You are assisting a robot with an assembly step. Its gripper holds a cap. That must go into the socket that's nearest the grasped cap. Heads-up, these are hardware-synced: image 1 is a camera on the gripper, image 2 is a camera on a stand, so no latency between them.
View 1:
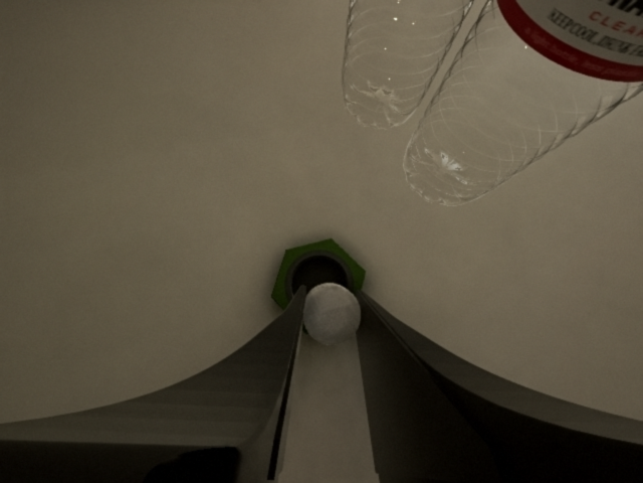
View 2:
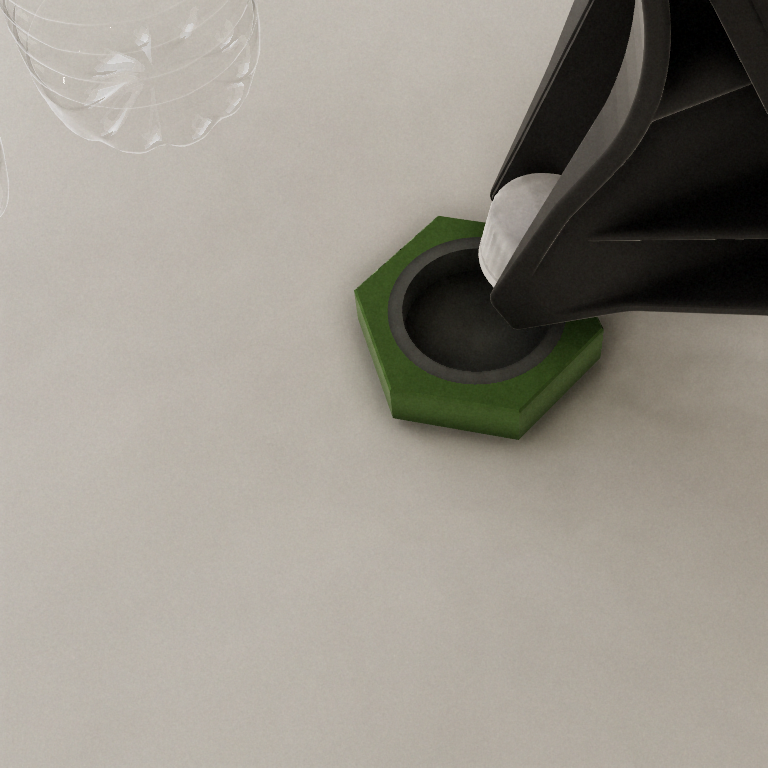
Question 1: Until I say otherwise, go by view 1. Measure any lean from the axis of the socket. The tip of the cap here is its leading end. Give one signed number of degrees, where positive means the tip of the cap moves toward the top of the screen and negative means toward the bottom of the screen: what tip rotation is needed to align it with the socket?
-11
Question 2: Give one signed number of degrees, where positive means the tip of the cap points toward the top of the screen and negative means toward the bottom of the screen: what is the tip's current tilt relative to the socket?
11
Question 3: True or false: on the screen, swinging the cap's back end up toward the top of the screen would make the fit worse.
False
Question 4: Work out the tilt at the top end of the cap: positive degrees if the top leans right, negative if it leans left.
+3°
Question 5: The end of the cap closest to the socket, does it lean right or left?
It leans left.
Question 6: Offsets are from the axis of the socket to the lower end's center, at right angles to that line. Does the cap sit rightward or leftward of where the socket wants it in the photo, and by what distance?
Rightward, 5 mm
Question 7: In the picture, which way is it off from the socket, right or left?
right
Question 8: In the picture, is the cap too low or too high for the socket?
It's too low in the picture.
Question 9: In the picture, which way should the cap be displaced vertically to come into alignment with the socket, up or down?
Up
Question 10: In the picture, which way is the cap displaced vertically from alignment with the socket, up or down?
Down
